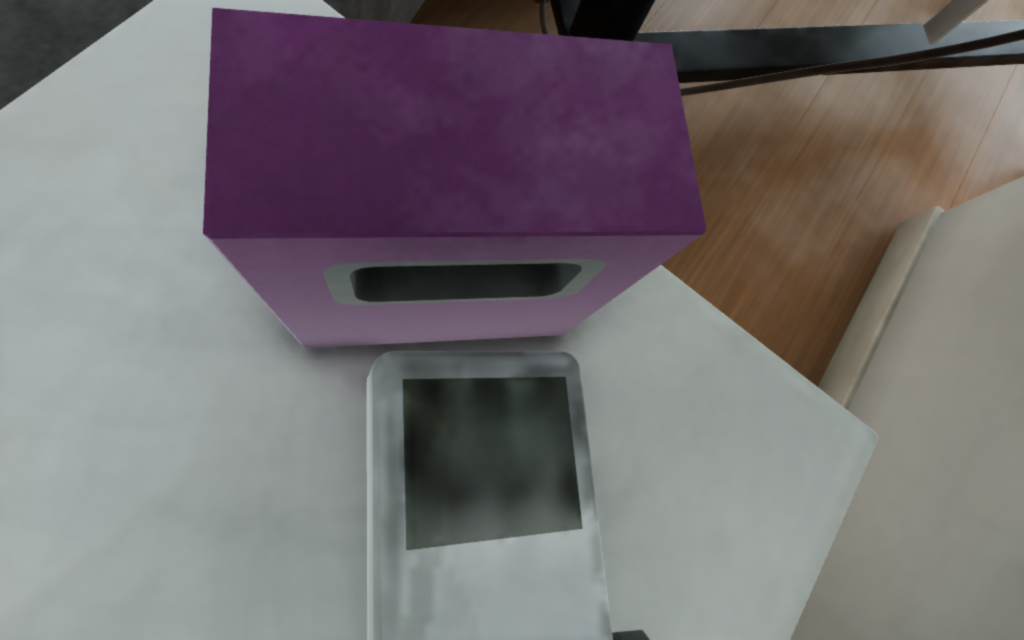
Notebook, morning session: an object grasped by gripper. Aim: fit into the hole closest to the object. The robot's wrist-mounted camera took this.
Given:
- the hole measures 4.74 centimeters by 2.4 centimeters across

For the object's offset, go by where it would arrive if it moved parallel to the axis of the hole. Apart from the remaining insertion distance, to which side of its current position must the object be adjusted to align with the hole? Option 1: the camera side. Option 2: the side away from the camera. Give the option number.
2
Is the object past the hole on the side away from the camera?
No
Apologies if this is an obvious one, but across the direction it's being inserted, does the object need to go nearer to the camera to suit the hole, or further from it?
further
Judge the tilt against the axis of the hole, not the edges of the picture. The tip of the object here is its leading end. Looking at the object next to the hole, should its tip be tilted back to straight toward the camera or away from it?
Its tip should be tilted back toward the camera.
